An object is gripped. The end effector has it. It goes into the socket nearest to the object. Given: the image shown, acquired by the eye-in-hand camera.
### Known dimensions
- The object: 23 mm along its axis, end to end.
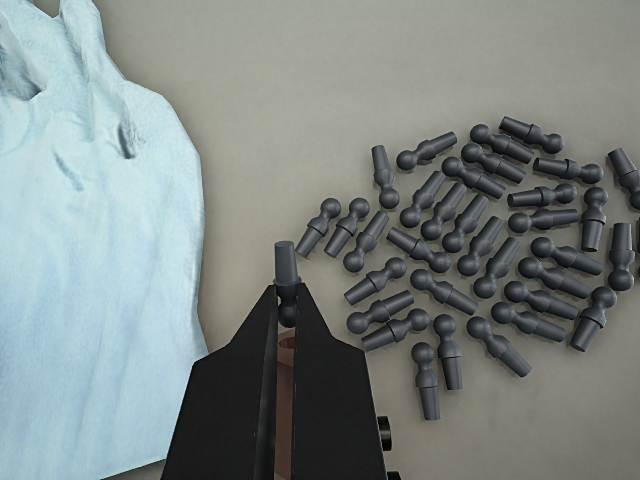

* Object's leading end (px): [291, 326]
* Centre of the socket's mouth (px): [293, 342]
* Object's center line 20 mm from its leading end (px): [285, 255]
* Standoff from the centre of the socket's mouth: 4.6 mm
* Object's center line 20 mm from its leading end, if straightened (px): [286, 251]
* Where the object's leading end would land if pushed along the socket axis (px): [292, 343]
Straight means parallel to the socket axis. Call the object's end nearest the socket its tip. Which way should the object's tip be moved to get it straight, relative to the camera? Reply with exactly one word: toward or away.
toward
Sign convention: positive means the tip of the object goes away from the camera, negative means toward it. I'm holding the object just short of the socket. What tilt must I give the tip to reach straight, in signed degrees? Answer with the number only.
-11
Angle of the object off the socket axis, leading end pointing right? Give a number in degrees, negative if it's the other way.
1
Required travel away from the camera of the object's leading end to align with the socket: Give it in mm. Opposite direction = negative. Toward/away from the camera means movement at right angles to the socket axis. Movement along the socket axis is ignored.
0.4
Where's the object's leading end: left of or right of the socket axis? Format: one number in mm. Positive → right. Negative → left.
-0.5
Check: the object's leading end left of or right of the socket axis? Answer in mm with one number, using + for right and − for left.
-0.5
